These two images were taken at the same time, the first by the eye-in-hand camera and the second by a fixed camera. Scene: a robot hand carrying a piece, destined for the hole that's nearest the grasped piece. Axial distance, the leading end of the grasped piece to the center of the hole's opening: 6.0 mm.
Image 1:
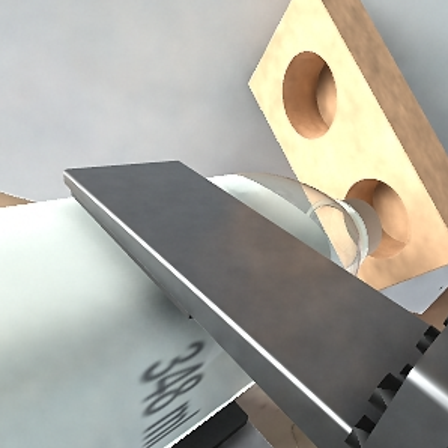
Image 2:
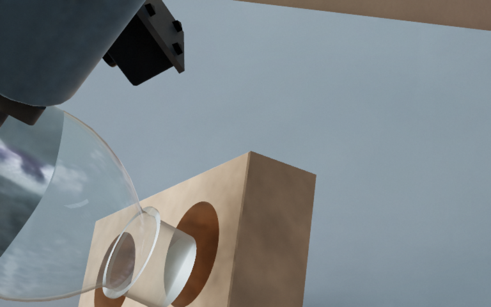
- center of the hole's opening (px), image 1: [373, 220]
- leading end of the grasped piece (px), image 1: [355, 228]
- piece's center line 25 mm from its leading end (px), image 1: [328, 239]
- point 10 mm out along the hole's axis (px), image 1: [361, 225]
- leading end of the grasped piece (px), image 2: [172, 272]
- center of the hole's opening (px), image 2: [190, 253]
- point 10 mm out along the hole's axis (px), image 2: [168, 247]
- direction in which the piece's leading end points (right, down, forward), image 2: [0.79, 0.46, 0.40]
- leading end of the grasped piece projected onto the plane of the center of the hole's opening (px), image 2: [185, 275]
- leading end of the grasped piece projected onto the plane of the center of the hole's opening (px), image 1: [362, 225]
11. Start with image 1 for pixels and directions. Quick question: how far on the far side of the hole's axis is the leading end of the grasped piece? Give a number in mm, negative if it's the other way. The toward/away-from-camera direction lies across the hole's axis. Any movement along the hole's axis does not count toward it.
9.2
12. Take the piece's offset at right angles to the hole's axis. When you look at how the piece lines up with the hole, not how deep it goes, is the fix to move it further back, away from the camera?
No
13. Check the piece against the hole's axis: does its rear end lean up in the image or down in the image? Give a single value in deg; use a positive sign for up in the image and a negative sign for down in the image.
0
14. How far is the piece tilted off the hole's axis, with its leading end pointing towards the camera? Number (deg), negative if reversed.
-10
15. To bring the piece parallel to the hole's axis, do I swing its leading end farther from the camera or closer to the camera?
closer
